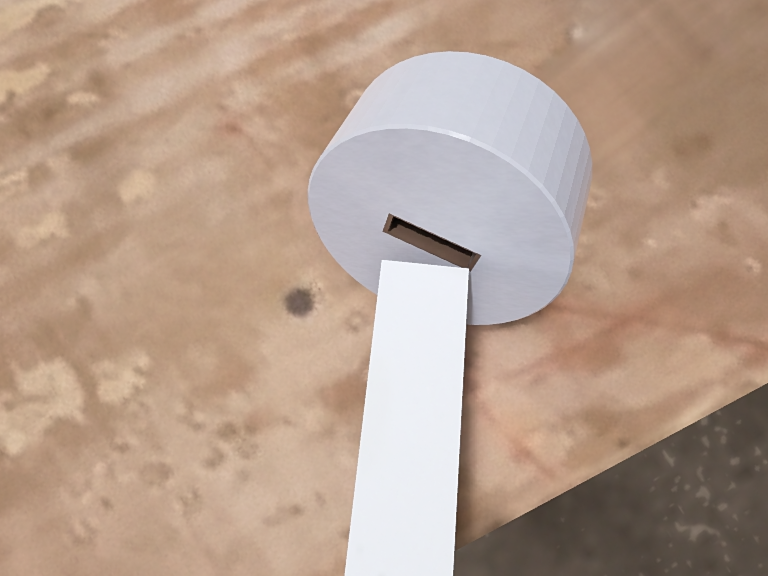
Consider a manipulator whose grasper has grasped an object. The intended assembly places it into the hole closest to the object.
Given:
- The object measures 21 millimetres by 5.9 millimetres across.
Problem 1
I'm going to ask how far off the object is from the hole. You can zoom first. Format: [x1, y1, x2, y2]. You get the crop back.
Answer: [160, 116, 620, 576]
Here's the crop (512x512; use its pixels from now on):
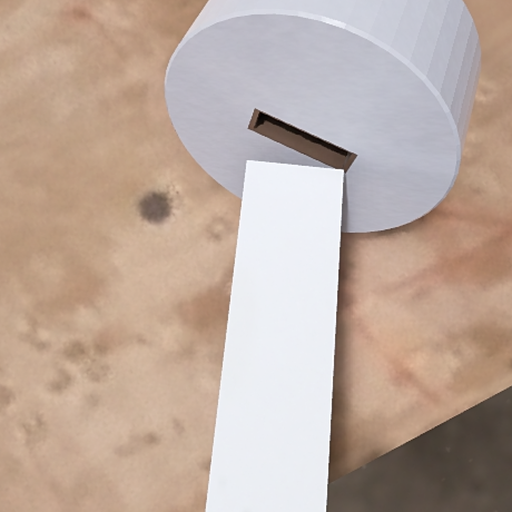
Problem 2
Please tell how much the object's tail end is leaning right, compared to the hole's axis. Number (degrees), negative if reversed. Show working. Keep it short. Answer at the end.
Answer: Leading end at (294, 170)
50 mm back along its center line: (273, 409)
If it were straight, that would be at (203, 380)
The difference has a component of 79.5 px right
At about 5.5 px/mm, that's 79.5 / 5.5 = 14.5 mm
Its tail end leans asin(14.5 / 50) = 17° that way, so its leading end points left
=> 17
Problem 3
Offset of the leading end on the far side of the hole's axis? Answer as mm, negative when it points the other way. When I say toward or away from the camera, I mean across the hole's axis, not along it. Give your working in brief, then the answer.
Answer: Leading end at (294, 170), hole at (301, 141)
Gap along the axis ≈ 4.7 mm
Pushed straight in, it lands at (300, 155)
Its miss has a component of 13.0 px away from the camera
Scale that way ≈ 2.85 px/mm
Offset = 13.0 / 2.85 = 4.6 mm
=> 4.6
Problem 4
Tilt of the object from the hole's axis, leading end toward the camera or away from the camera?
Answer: Toward
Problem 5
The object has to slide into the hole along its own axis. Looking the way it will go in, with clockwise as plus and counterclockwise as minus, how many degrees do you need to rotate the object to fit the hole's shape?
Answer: +9°
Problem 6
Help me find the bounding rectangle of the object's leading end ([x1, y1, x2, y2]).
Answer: [246, 160, 343, 180]
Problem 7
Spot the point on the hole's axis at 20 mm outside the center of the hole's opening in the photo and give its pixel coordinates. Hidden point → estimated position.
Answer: (270, 212)
